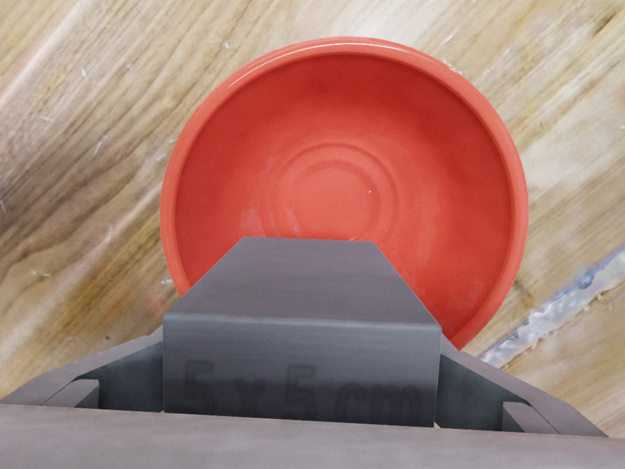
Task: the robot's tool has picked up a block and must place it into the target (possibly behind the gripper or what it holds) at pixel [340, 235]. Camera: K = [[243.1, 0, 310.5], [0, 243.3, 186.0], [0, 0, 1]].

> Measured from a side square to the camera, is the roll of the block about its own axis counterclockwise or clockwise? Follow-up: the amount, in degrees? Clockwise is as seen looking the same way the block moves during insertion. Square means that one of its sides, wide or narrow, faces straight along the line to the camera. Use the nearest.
Counterclockwise, 1°
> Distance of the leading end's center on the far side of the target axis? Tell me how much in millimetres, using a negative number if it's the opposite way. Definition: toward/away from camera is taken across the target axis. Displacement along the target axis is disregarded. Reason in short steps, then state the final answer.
Leading end at [306, 301], target at [340, 235]
Gap along the axis ≈ 11.3 mm
Pushed straight in, it lands at [307, 285]
Its miss has a component of 49.3 px away from the camera
Scale that way ≈ 2.08 px/mm
Offset = 49.3 / 2.08 = 23.7 mm
Answer: 23.7
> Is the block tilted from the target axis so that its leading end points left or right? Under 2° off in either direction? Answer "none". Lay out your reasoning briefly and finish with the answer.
Leading end at [306, 301]
30 mm back along its center line: [302, 357]
If it were straight, that would be at [301, 365]
The difference has a component of 2.0 px right
At about 3.4 px/mm, that's 2.0 / 3.4 = 0.6 mm
Its back end leans asin(0.6 / 30) = 1° that way, so its leading end points left
Answer: none
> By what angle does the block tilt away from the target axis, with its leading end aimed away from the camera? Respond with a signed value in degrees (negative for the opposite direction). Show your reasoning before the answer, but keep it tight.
If it were straight, the block would be seen about 34° from end-on
It's seen about 30° from end-on
Its back end leans 34 - 30 = 4° towards the camera, so its leading end points away from the camera
Answer: 4
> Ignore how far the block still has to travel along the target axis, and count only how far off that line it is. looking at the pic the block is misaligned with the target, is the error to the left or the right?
to the left
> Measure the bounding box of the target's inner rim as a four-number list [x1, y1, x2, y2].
[170, 50, 516, 383]
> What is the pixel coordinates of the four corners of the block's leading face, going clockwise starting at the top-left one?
[243, 235], [374, 240], [366, 364], [241, 358]
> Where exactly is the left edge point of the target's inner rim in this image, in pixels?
[171, 241]
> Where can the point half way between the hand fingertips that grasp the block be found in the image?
[304, 334]
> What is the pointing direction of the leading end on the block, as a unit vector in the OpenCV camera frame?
[0.01, -0.08, 1.00]
